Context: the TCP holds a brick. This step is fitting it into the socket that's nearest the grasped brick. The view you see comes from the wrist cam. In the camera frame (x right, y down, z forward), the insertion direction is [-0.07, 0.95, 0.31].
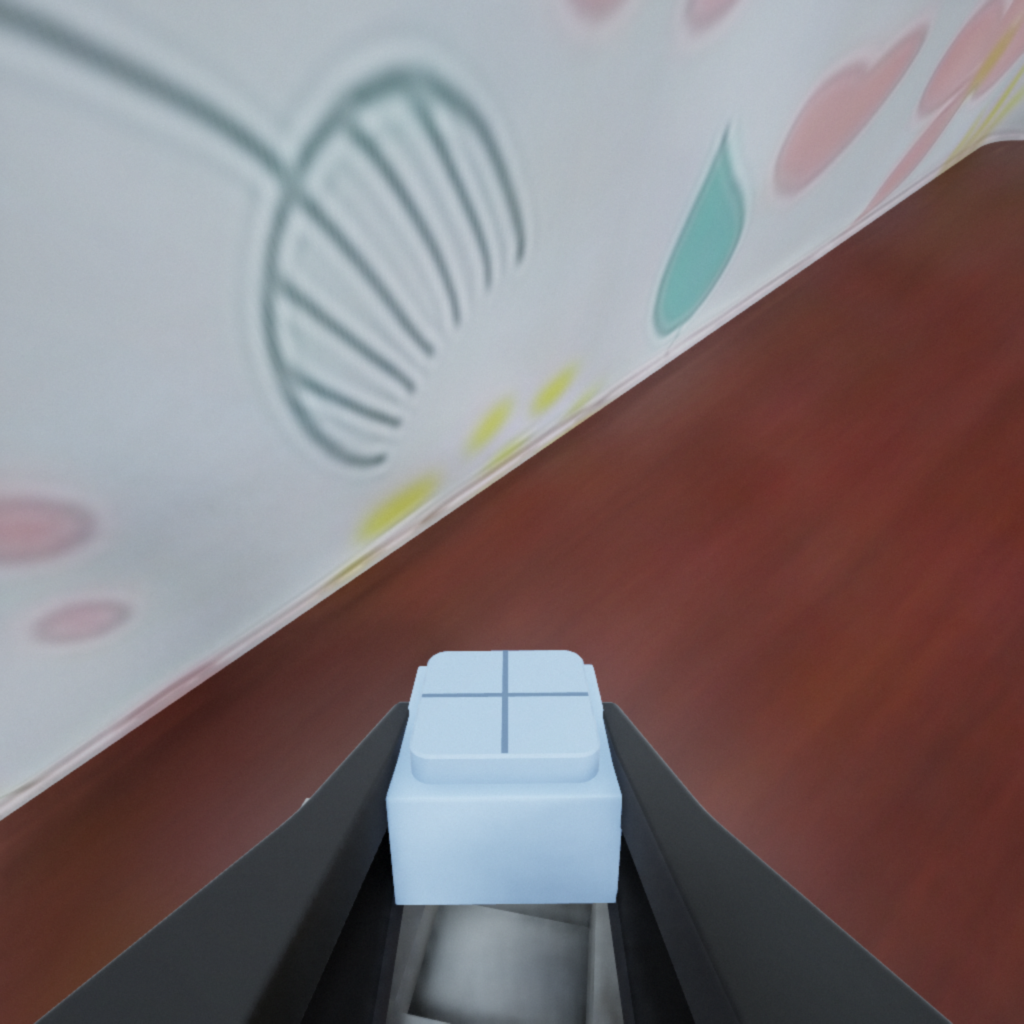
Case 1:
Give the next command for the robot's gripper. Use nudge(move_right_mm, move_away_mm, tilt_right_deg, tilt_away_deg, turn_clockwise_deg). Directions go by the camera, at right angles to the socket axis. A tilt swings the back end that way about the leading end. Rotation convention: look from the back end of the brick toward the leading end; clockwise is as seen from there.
nudge(1.8, 2.1, 4, 1, 9)
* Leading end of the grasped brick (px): [506, 816]
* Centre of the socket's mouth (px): [506, 935]
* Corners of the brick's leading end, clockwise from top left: [423, 751], [589, 750], [617, 903], [394, 906]
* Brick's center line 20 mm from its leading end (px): [505, 716]
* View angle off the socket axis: 37°
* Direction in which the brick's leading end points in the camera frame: [0.01, 0.95, 0.32]
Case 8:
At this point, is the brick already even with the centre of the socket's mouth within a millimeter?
No
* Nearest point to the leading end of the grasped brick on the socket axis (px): [518, 808]
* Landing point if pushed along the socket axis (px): [495, 945]
